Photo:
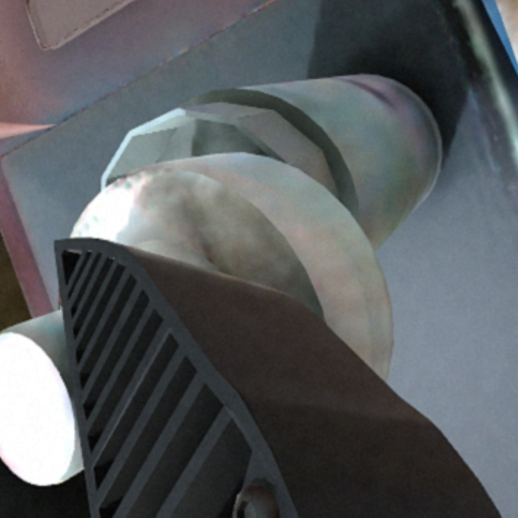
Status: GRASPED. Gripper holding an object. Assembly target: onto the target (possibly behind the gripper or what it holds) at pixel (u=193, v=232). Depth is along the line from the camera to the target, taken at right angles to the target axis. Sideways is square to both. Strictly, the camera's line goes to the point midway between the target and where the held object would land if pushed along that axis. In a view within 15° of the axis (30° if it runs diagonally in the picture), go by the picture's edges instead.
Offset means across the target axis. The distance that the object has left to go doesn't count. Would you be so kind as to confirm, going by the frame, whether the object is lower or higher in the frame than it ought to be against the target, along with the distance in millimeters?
Lower, 17.6 mm

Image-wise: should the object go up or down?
Up

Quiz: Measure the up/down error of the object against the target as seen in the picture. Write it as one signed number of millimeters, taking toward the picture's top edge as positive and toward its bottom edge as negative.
-17.6 mm

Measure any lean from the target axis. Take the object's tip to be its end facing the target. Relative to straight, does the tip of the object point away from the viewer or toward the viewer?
toward

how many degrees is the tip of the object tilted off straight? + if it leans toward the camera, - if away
+2°

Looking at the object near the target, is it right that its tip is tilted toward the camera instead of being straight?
Yes

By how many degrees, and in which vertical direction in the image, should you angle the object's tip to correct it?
7° up

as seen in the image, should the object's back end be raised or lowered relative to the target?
it should be lowered.

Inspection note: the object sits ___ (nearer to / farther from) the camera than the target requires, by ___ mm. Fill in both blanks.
Nearer to, 4.9 mm

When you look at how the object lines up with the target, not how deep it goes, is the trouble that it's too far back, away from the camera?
No

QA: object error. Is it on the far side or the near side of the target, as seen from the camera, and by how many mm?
Near side, 4.9 mm
